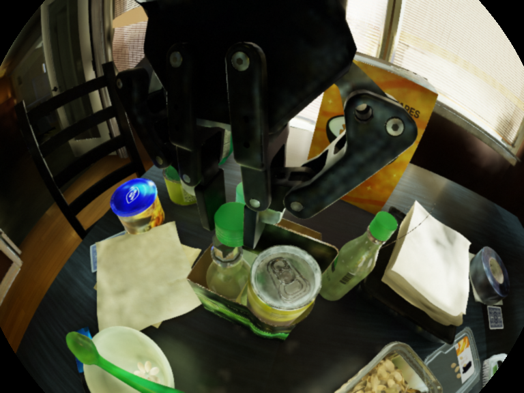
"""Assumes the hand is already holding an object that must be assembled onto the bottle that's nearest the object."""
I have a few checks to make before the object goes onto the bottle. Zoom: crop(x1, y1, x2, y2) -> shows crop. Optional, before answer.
crop(190, 180, 290, 280)
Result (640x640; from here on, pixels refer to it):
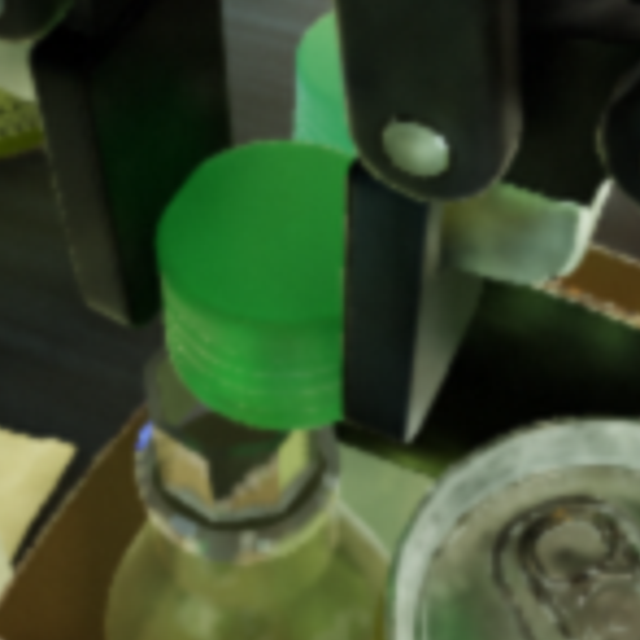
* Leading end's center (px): [288, 337]
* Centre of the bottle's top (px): [229, 384]
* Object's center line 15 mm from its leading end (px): [284, 247]
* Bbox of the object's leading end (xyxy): [171, 247, 405, 438]
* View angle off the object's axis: 36 deg
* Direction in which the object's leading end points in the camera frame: [-0.08, 0.73, 0.68]
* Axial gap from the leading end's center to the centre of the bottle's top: 9.7 mm
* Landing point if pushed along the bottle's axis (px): [290, 388]
